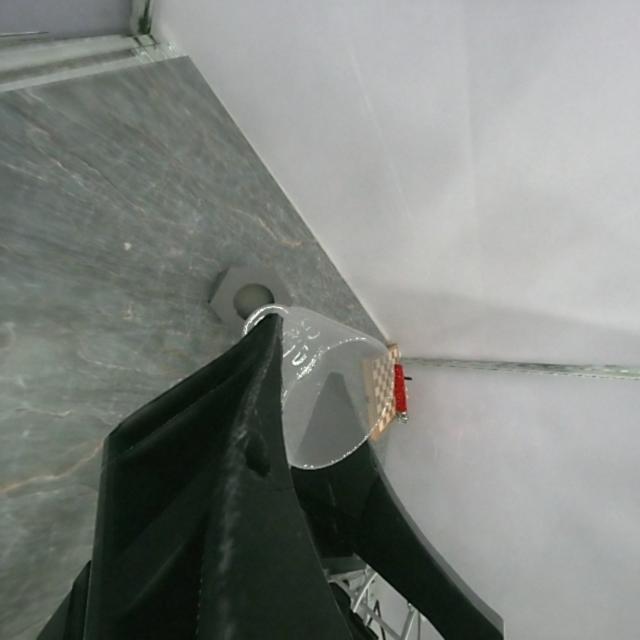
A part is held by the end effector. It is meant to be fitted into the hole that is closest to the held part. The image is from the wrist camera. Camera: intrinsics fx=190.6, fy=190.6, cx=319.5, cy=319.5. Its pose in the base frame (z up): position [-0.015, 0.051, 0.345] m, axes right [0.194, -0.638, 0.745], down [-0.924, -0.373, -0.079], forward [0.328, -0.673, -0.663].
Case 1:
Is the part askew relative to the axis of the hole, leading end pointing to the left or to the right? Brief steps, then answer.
Leading end at [273, 332]
50 mm back along its center line: [293, 352]
If it were straight, that would be at [286, 354]
The difference has a component of 7.1 px to the right
At about 1.34 px/mm, that's 7.1 / 1.34 = 5.3 mm
Its back end leans asin(5.3 / 50) = 6° that way, so its leading end points to the left
=> left
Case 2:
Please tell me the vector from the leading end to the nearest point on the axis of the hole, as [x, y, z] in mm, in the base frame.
[2.6, 5.9, -0.2]
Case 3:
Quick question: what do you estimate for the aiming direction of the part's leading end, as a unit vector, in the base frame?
[0.40, -0.15, -0.90]
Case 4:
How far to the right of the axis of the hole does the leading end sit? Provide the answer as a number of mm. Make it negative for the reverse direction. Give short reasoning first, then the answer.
Leading end at [273, 332], hole at [254, 303]
Gap along the axis ≈ 123.0 mm
Pushed straight in, it lands at [257, 306]
Its miss has a component of 2.5 px to the right
Scale that way ≈ 0.69 px/mm
Offset = 2.5 / 0.69 = 3.6 mm
=> 3.6
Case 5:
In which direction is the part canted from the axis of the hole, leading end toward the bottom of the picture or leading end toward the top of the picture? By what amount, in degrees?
1° down
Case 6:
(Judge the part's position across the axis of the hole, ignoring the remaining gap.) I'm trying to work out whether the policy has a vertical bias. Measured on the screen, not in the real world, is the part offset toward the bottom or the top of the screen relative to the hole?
Bottom
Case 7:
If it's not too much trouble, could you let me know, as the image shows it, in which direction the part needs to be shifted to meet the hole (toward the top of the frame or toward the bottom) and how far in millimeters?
Toward the top of the frame, 5.2 mm
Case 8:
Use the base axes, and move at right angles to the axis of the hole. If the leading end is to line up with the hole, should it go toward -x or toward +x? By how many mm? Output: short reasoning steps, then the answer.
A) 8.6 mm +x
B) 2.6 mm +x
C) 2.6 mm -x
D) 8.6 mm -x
Move to the right ≈ -3.7 mm, along [0.41, -0.80, 0.43]
Move toward the bottom of the picture ≈ -5.2 mm, along [-0.79, -0.55, -0.27]
x: -3.7 × 0.41 + -5.2 × -0.79 = 2.6 mm
=> B
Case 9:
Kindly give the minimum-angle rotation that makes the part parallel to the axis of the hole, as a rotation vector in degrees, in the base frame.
[-5, -4, -1]
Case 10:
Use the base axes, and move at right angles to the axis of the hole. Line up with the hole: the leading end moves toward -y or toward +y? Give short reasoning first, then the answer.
Move to the right ≈ -3.7 mm, along [0.41, -0.80, 0.43]
Move toward the bottom of the picture ≈ -5.2 mm, along [-0.79, -0.55, -0.27]
y: -3.7 × -0.8 + -5.2 × -0.55 = 5.8 mm
=> +y
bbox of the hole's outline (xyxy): [233, 283, 274, 322]
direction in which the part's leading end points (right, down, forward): [-0.50, -0.24, 0.83]
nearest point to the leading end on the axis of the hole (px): [268, 327]
